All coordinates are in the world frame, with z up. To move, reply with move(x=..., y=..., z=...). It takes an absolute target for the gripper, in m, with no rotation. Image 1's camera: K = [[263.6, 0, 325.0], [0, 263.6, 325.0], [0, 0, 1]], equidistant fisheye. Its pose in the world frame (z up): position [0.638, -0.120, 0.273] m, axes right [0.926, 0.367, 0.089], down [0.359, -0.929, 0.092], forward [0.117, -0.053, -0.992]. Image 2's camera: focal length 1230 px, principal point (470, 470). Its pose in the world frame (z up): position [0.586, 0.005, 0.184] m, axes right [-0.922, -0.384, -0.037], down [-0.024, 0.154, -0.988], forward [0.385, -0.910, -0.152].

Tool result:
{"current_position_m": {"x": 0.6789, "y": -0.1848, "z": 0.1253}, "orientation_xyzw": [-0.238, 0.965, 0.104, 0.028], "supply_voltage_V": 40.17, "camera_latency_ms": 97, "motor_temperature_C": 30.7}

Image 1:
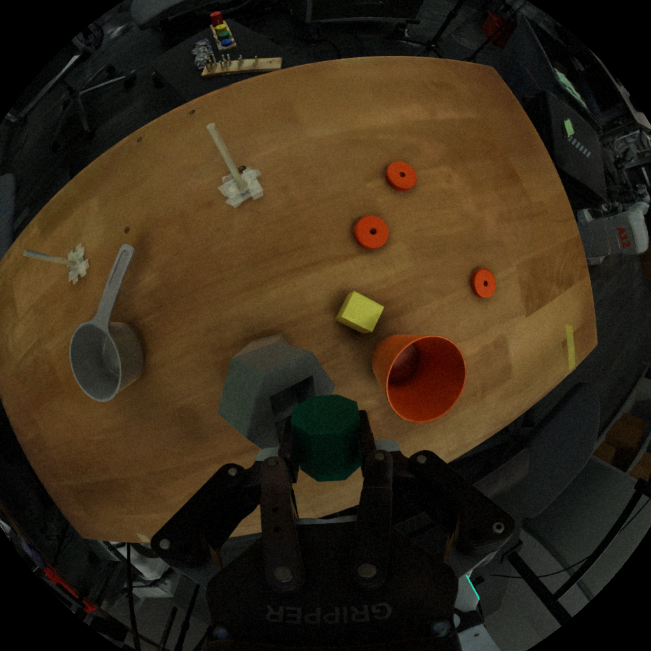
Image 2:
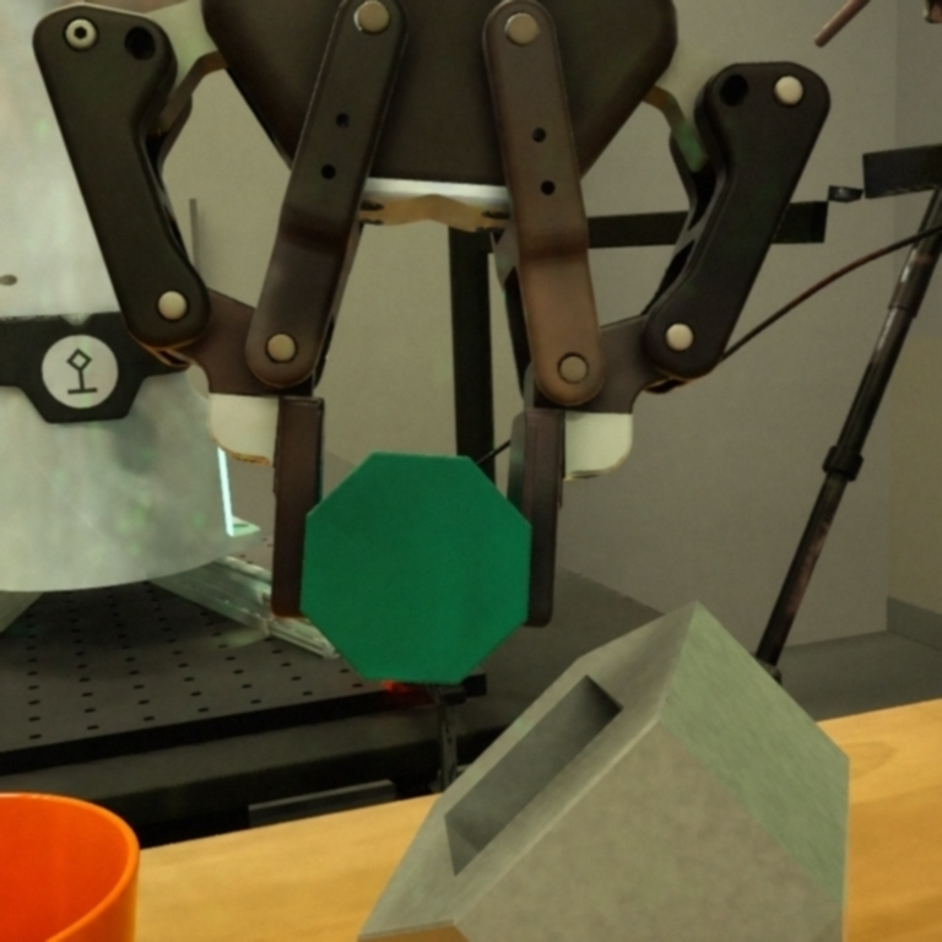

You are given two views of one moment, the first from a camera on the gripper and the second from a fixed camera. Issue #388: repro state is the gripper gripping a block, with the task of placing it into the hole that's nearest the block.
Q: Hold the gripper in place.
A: move(x=0.6789, y=-0.1848, z=0.1253)
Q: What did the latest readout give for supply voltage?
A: 40.17 V
